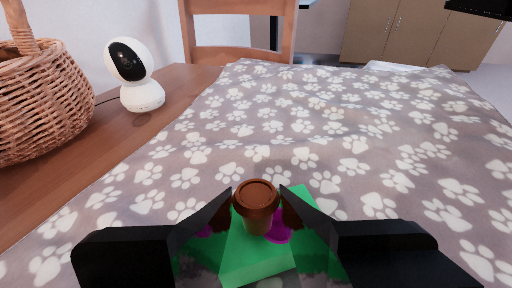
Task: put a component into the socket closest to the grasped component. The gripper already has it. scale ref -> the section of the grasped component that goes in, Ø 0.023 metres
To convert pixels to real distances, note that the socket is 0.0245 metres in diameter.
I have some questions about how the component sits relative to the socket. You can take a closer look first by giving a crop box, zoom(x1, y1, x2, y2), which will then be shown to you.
zoom(200, 168, 320, 288)
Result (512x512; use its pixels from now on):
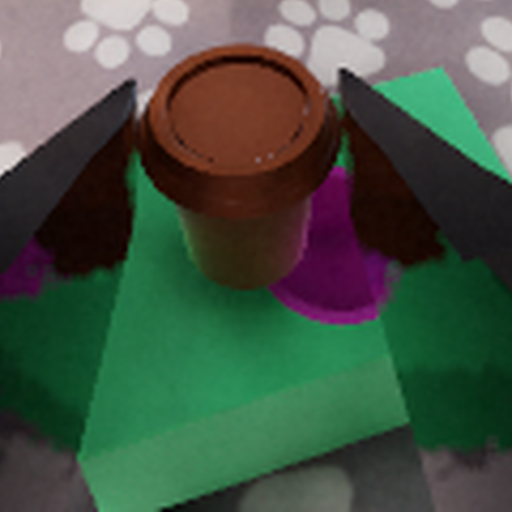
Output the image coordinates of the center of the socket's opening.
[336, 239]
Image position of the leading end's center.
[246, 240]
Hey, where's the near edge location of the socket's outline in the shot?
[339, 311]
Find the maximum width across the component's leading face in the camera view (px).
119
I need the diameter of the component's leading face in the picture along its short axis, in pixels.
104
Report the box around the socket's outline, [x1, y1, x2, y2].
[264, 176, 409, 311]
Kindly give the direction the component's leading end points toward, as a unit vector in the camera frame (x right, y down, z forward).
[0.05, 0.84, 0.55]
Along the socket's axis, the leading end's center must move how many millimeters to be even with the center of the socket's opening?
3 mm
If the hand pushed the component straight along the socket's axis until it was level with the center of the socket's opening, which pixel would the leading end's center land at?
[247, 248]
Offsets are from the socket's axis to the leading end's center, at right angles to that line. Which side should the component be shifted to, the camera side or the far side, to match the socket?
The far side, 2 mm.
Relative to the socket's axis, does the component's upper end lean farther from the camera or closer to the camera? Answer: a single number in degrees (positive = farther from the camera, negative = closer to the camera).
6
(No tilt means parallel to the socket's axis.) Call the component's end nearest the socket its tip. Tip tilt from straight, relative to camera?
6° toward the camera.
